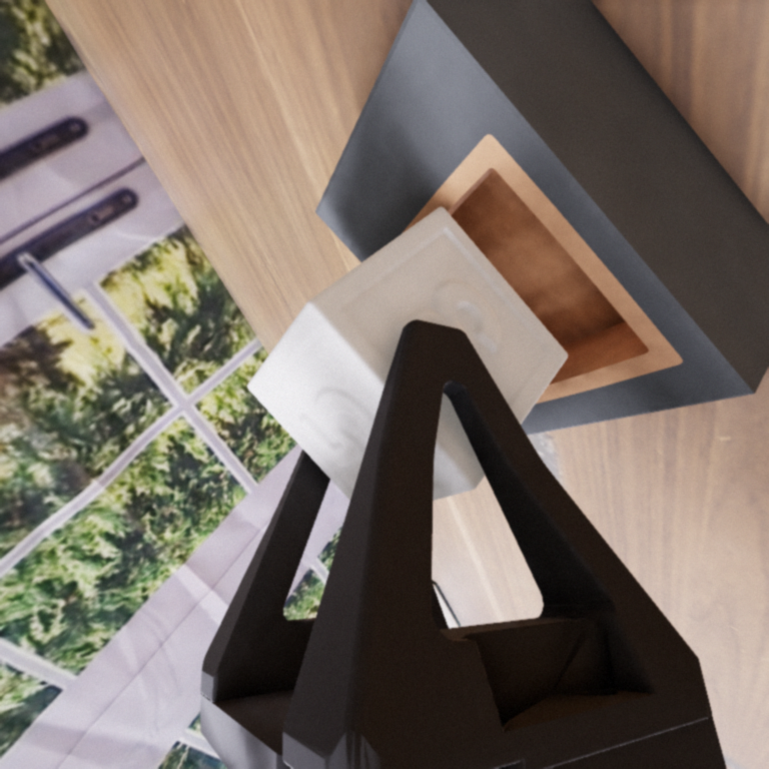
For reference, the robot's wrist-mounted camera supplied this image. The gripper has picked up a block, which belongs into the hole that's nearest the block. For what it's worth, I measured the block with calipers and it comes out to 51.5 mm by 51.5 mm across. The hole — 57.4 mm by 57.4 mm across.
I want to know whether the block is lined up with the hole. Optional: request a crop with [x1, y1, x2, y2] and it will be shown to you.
[270, 10, 750, 490]
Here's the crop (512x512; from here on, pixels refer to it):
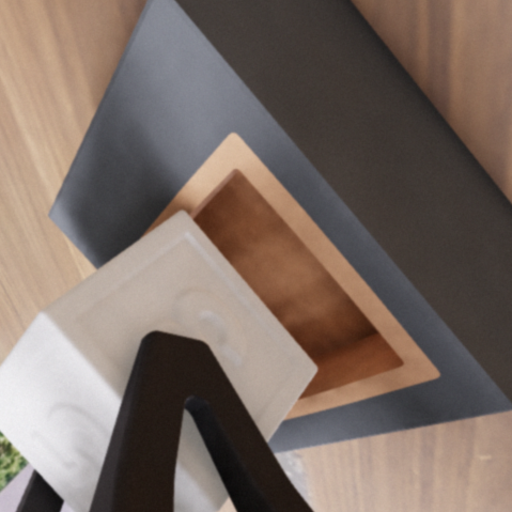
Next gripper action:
Swing the block's tail end 11 degrees away from the camera, pivoting on its leading end. Shift the block 7.1 mm right and 12.7 mm towards the camera. Then guide it straight in.
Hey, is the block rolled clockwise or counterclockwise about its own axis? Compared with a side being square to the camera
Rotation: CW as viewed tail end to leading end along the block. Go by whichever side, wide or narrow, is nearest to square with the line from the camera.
Clockwise
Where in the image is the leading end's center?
[193, 333]
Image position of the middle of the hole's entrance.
[247, 314]
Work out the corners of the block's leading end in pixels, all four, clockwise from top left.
[184, 206], [321, 367], [199, 428], [94, 307]
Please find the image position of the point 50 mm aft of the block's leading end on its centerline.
[79, 446]
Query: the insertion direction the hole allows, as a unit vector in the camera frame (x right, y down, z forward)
[0.63, -0.66, 0.40]
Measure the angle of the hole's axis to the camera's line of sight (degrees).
51 degrees
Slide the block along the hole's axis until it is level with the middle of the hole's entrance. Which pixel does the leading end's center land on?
[208, 318]
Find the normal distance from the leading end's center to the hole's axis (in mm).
14.5 mm
